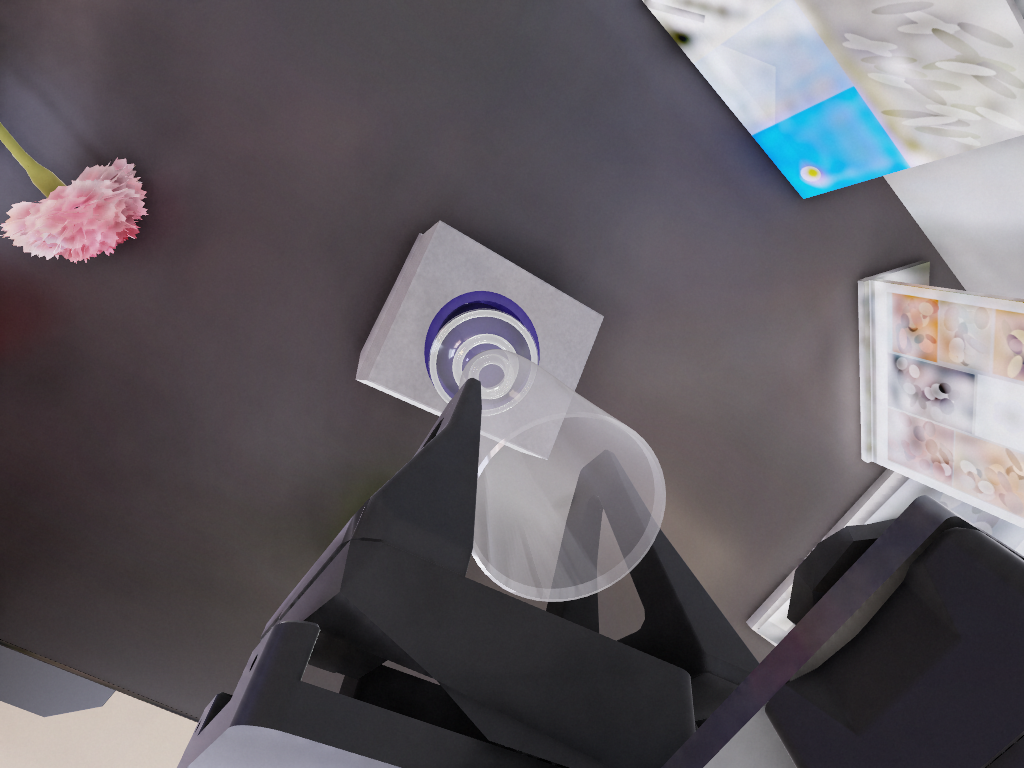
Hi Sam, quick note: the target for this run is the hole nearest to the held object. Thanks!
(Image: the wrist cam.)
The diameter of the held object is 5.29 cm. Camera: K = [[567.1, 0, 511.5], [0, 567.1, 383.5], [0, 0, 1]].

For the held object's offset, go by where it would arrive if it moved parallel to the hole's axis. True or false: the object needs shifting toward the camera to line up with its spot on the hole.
False
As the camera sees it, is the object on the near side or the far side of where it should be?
the near side
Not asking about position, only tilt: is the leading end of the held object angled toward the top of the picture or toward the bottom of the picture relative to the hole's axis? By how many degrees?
up, 13°
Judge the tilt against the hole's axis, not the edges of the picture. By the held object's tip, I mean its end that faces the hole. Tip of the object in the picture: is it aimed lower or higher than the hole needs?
higher
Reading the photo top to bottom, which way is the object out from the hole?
Toward the bottom
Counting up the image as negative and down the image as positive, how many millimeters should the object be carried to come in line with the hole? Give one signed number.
-5 mm
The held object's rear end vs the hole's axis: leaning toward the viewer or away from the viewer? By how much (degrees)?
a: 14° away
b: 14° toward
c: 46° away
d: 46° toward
b
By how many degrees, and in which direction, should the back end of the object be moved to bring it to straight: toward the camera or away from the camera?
14°, away from the camera
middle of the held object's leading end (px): (484, 363)
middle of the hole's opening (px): (484, 352)
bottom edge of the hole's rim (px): (488, 405)
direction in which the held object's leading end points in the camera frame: [-0.18, -0.26, 0.95]
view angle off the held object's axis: 15°
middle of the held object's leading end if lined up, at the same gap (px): (497, 351)
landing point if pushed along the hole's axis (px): (471, 364)
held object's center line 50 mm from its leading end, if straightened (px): (529, 361)
